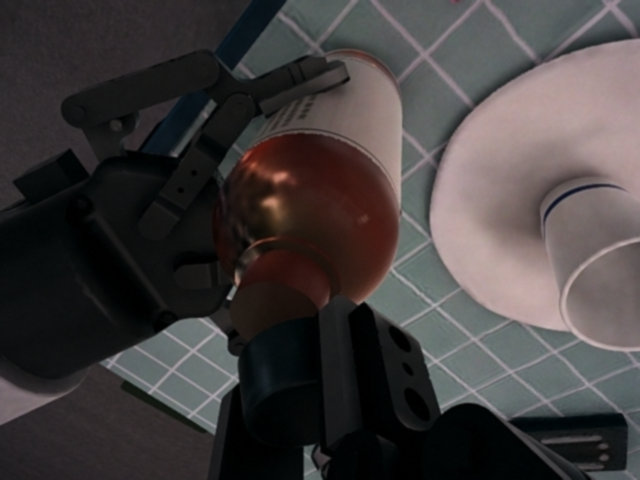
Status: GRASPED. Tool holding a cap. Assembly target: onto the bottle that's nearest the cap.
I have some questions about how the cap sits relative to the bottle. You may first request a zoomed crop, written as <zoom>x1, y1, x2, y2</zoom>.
<zoom>150, 170, 420, 440</zoom>
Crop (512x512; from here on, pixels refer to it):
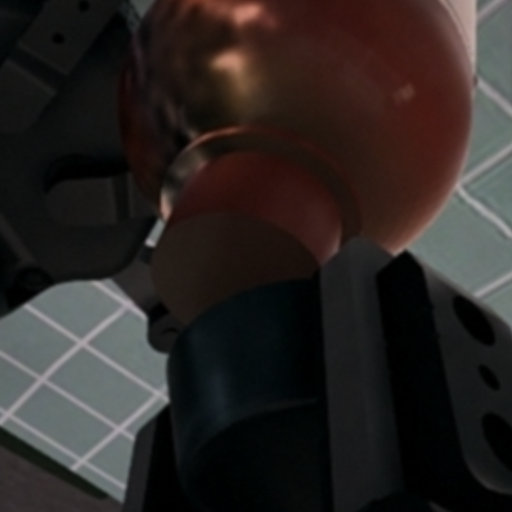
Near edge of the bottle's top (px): (255, 216)
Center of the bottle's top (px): (237, 283)
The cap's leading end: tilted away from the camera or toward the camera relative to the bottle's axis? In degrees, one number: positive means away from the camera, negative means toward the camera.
-3
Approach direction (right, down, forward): [0.15, -0.54, 0.82]
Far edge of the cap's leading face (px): (258, 419)
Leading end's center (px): (282, 353)
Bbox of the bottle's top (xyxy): [150, 212, 326, 348]
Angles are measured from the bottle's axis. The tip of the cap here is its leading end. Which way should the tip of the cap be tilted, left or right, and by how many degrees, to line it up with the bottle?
Right, 22 degrees
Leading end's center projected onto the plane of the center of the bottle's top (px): (292, 313)
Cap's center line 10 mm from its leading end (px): (297, 420)
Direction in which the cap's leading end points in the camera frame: [-0.21, -0.64, 0.74]
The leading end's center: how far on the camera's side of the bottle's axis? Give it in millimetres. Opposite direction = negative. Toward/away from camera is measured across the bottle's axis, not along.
-2.5
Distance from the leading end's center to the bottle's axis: 8.8 mm
